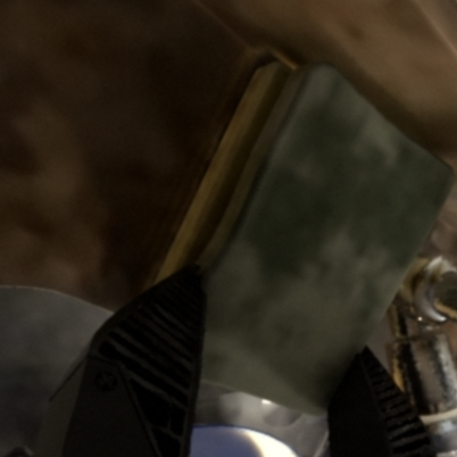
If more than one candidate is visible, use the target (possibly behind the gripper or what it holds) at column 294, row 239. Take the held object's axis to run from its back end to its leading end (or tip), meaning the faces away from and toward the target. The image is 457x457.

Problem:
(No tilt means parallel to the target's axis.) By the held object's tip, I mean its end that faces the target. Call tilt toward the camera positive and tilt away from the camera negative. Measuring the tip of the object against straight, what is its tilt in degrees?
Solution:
-3°
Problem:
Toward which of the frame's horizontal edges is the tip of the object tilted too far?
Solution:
Toward the top edge
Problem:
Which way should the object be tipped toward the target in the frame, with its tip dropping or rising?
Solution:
dropping
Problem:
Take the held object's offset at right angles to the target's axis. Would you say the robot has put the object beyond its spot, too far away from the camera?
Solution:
No
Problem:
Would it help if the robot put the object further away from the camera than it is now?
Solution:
Yes
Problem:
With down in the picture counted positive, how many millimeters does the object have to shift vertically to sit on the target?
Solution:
-2.6 mm
